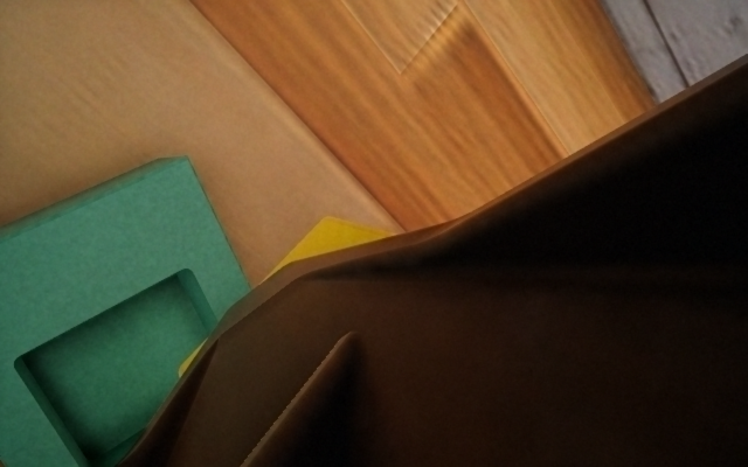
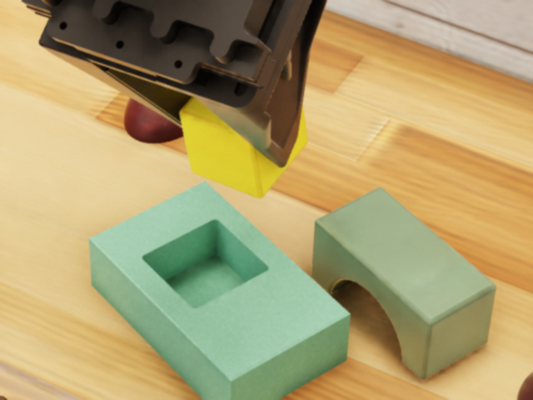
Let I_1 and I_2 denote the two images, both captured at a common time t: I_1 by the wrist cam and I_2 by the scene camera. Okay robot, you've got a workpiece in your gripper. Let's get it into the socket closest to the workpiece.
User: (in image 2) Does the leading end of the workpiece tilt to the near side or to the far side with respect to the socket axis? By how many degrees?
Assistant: 3 degrees to the far side
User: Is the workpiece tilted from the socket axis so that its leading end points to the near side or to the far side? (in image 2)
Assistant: Far side
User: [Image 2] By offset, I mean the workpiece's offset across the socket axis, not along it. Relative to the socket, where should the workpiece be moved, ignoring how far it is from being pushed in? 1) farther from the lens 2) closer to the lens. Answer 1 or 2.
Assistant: 2
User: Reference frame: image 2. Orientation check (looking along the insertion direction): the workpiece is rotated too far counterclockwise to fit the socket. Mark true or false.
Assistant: True
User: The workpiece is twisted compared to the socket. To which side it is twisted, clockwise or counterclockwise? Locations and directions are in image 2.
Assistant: Counterclockwise
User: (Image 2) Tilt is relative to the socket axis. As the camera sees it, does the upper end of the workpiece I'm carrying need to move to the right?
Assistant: Yes
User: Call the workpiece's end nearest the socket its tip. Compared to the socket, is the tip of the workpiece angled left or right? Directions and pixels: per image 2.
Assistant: Right.
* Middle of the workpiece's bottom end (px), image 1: (319, 350)
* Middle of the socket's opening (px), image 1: (147, 381)
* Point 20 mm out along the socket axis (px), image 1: (175, 419)
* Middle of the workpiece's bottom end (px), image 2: (250, 158)
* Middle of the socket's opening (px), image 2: (205, 262)
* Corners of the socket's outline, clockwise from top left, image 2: (140, 256), (216, 218), (270, 268), (194, 309)
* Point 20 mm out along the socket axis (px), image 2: (205, 220)
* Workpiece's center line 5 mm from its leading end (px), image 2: (248, 147)
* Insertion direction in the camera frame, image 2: [-0.03, 0.73, 0.68]
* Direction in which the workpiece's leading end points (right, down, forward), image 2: [0.11, 0.68, 0.72]
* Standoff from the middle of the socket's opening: 34.1 mm
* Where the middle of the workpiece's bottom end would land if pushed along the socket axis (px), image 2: (248, 232)
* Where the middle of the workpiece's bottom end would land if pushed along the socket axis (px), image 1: (239, 307)
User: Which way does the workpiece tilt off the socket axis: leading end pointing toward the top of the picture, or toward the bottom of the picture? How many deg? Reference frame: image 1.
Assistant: 1 degree up
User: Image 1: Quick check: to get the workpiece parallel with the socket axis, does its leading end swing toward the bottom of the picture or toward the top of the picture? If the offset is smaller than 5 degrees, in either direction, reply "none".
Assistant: none
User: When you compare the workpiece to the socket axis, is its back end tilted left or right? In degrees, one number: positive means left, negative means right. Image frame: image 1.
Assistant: 8
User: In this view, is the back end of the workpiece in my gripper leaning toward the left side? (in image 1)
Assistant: Yes
